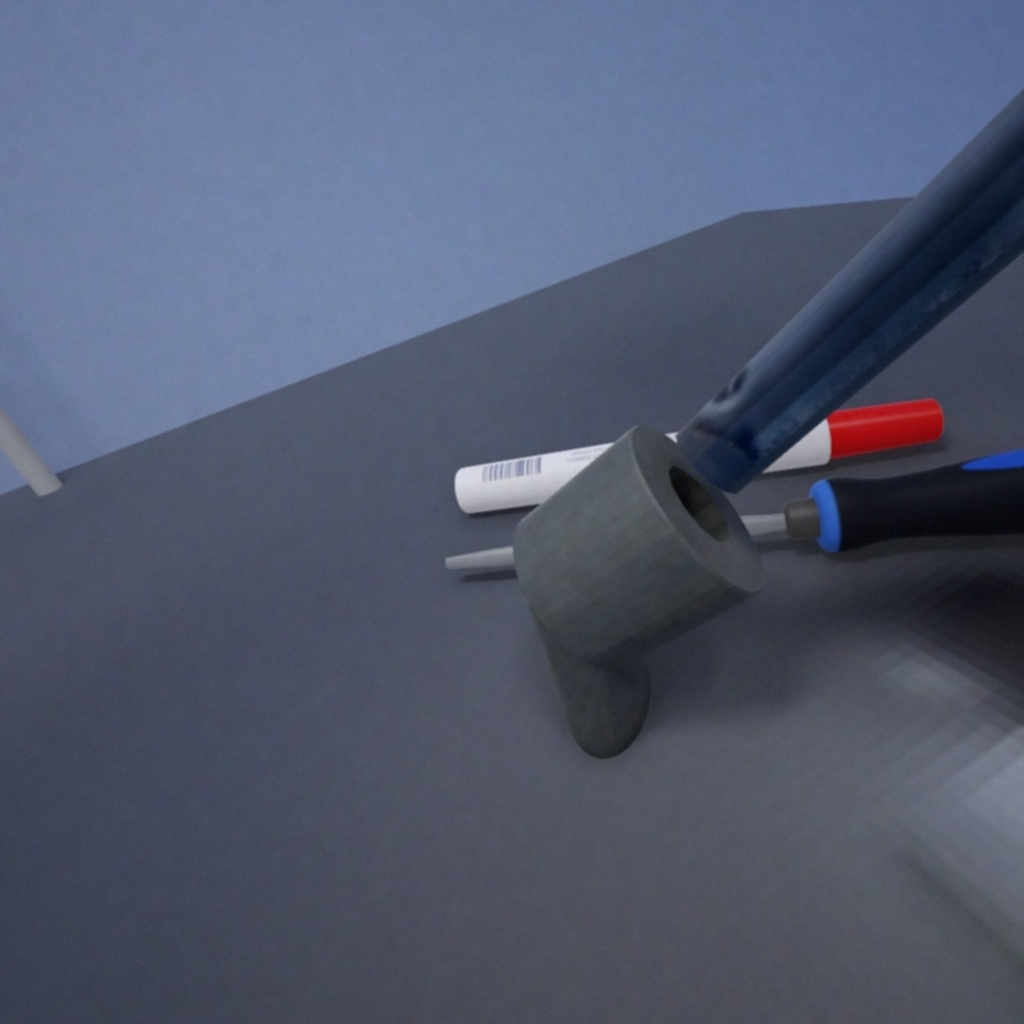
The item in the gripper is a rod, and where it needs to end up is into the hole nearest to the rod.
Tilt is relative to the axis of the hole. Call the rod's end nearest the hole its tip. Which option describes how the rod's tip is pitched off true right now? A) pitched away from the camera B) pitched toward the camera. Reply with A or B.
A

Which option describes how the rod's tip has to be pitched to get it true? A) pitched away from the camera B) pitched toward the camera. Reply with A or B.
B

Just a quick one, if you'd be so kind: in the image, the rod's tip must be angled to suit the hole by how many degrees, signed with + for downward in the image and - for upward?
-7°

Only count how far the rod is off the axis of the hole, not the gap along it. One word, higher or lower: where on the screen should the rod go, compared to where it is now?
lower

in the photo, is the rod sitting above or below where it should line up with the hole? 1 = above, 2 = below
1

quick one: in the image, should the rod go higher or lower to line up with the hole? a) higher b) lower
b
